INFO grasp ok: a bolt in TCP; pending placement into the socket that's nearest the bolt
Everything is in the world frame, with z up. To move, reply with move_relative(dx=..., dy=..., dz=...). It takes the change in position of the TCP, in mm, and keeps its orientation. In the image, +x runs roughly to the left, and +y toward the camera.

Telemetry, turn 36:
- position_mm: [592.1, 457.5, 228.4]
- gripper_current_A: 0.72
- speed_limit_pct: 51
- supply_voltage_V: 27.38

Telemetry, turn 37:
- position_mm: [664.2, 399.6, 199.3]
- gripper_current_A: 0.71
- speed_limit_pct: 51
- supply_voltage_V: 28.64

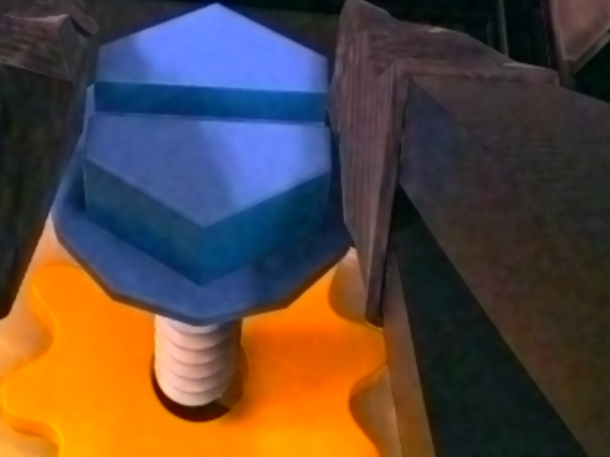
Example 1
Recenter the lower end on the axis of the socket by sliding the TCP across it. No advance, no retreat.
move_relative(dx=-0.5, dy=-0.4, dz=0.0)

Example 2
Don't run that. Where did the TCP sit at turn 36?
[592.1, 457.5, 228.4]

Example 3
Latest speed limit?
51%
